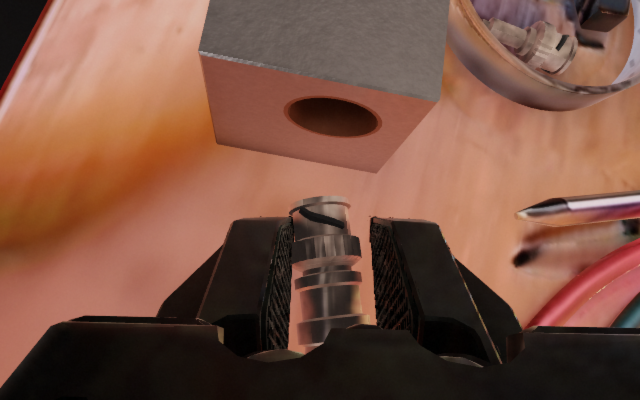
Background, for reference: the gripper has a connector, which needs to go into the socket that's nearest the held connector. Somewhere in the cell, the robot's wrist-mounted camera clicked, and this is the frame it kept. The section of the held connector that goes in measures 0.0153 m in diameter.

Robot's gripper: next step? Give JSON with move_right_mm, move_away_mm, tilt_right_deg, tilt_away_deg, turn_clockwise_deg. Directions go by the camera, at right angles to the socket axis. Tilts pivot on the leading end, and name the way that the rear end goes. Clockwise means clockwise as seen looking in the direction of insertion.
{"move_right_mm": 0.0, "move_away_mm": 0.7, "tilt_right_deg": -15, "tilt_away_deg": 1, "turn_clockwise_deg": 0}
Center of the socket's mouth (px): [332, 118]
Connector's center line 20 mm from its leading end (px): [330, 300]
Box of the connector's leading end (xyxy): [288, 195, 349, 212]
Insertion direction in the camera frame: [0.15, -0.96, 0.25]
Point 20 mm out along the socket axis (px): [319, 205]
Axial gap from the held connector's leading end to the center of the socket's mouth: 19.9 mm
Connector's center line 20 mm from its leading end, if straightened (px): [304, 300]
